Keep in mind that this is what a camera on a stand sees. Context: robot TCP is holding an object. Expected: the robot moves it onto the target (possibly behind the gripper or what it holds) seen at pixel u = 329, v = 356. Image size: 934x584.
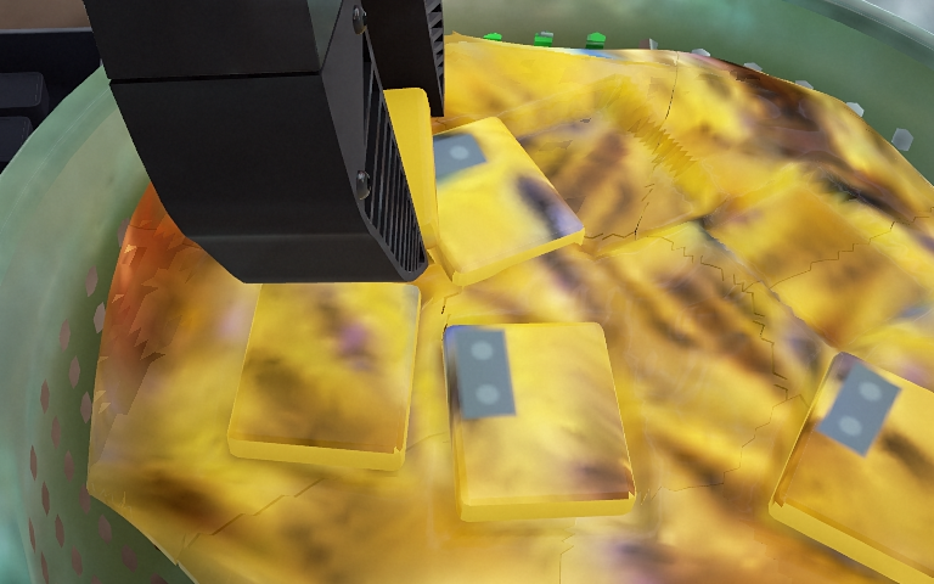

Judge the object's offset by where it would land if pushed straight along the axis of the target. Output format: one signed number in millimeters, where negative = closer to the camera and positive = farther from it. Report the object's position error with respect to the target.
25.5
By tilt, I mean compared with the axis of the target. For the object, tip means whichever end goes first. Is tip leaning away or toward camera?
toward
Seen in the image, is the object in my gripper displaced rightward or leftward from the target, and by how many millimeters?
Rightward, 4.9 mm
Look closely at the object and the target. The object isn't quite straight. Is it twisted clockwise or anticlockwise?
anticlockwise
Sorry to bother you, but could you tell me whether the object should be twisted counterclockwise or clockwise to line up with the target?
Clockwise
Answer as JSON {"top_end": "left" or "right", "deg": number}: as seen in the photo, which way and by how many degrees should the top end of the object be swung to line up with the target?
{"top_end": "right", "deg": 15}
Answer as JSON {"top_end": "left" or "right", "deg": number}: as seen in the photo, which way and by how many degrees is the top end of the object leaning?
{"top_end": "left", "deg": 15}
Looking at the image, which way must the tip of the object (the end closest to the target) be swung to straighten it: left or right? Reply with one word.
left
